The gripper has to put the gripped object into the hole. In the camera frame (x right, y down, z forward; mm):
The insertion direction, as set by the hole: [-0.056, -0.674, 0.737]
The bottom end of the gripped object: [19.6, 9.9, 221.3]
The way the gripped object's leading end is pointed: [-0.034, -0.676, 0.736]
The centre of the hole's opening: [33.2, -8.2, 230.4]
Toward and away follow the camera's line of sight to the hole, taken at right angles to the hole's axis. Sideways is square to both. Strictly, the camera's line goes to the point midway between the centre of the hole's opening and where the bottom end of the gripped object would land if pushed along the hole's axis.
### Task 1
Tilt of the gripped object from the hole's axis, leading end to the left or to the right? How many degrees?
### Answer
Right, 1°

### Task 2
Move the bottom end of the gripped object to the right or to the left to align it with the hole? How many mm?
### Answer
Right, 15.9 mm

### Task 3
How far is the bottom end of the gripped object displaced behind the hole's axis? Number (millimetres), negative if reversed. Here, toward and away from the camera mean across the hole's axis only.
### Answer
3.7
